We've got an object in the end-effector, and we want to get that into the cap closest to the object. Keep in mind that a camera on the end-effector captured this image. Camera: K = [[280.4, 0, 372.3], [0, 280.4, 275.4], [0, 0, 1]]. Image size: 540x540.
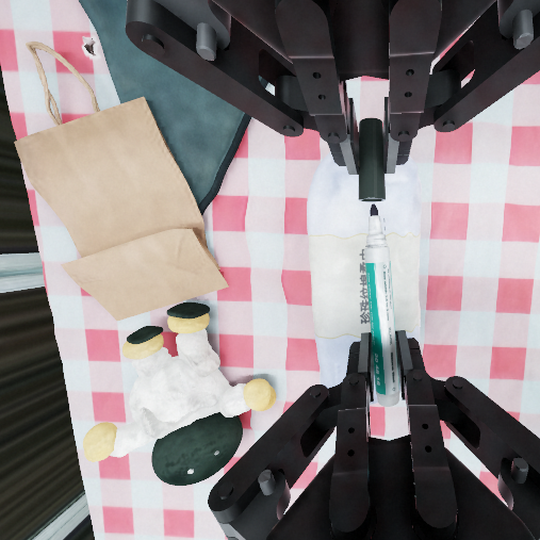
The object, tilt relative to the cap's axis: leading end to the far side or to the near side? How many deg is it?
Far side, 2°
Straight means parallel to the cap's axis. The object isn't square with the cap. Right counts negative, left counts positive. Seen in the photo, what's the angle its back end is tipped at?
-4°
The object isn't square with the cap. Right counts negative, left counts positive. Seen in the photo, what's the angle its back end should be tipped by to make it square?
4°
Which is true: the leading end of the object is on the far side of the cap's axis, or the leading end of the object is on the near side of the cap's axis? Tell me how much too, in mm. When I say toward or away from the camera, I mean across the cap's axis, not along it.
Hard to tell from this view: somewhere between 6.0 mm to the near side and 14.0 mm to the far side. A closer look or another angle would help.
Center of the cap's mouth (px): (372, 200)
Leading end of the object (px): (373, 203)
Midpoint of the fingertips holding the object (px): (384, 349)
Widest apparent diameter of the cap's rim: 21 px
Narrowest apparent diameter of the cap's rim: 3 px
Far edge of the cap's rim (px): (372, 201)
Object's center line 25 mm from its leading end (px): (376, 244)
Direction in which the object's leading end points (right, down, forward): [-0.08, -0.99, -0.10]
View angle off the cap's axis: 83°
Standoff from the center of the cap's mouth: 1.5 mm
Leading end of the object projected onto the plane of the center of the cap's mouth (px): (373, 201)
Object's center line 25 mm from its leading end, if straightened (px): (373, 245)
